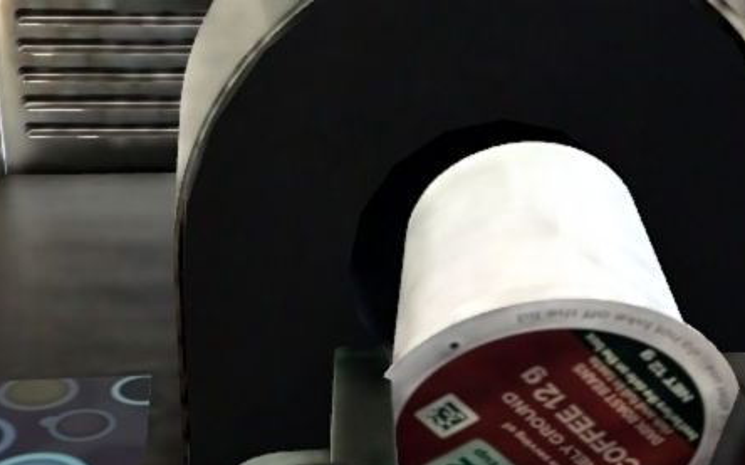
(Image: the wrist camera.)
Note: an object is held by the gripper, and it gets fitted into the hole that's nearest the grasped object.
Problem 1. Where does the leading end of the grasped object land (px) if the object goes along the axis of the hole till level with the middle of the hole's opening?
(476, 166)
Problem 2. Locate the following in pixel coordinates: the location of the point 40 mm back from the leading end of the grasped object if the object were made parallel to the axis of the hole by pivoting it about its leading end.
(590, 333)
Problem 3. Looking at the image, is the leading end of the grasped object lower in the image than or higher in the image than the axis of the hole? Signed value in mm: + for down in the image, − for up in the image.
-19.2
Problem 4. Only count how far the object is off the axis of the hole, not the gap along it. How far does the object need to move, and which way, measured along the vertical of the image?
19.2 mm toward the bottom
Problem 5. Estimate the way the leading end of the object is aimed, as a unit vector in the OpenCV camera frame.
[0.00, -0.69, 0.72]
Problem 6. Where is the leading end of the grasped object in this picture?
(518, 228)
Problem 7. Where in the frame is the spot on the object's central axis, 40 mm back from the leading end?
(544, 412)
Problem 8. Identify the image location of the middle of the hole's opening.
(493, 262)
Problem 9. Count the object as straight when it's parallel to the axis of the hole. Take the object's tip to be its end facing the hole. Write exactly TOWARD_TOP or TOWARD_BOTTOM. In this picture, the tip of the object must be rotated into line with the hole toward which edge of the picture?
TOWARD_BOTTOM
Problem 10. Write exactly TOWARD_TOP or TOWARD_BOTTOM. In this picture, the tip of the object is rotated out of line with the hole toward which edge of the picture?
TOWARD_TOP
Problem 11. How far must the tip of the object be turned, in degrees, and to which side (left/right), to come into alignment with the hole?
7 degrees, left
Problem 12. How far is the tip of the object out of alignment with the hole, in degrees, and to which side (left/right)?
7 degrees, right
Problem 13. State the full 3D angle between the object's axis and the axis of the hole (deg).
20°
